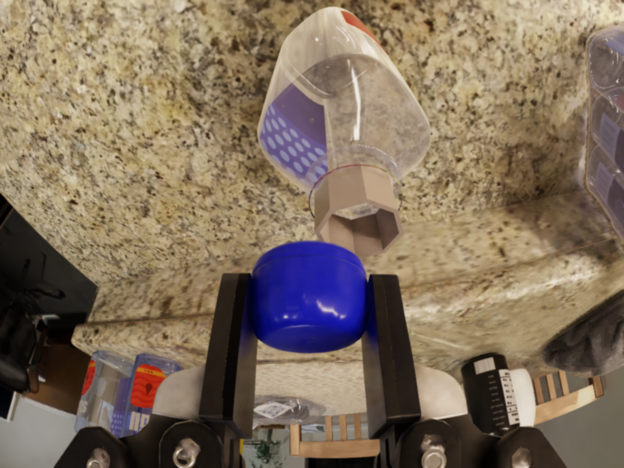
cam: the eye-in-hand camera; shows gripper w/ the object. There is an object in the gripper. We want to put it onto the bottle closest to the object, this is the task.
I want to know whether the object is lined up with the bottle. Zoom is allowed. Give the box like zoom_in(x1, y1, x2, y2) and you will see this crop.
zoom_in(180, 160, 470, 450)
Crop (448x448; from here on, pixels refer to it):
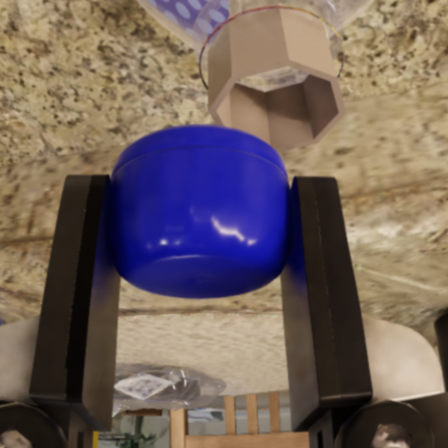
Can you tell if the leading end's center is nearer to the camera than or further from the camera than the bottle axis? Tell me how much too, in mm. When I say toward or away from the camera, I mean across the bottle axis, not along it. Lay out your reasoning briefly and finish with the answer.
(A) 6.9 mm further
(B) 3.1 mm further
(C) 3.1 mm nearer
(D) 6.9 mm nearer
Leading end at [199, 171], bottle at [278, 111]
Gap along the axis ≈ 10.4 mm
Pushed straight on, it lands at [199, 127]
Its miss has a component of 10.6 px further from the camera
Scale that way ≈ 3.41 px/mm
Offset = 10.6 / 3.41 = 3.1 mm
Answer: B
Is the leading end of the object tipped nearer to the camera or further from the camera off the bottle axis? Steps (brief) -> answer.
If it were straight, the object would be seen about 55° from end-on
It's seen about 59° from end-on
Its rear end leans 59 - 55 = 4° further from the camera, so its leading end points nearer to the camera
Answer: Nearer
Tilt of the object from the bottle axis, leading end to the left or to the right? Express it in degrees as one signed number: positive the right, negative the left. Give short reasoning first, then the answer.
Leading end at [199, 171]
20 mm back along its center line: [199, 276]
If it were straight, that would be at [198, 273]
The difference has a component of 0.4 px to the right
At about 6.18 px/mm, that's 0.4 / 6.18 = 0.1 mm
Its rear end leans asin(0.1 / 20) = 0° that way
Answer: 0
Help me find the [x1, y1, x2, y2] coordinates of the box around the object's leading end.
[114, 120, 284, 209]
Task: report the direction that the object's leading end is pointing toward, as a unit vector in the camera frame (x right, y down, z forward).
[-0.01, -0.80, 0.60]
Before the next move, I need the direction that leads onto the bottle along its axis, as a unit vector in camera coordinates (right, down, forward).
[0.00, -0.75, 0.66]
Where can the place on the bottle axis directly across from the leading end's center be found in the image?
[284, 156]
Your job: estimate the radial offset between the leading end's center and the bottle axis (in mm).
15.6 mm
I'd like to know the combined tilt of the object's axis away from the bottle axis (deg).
4 degrees
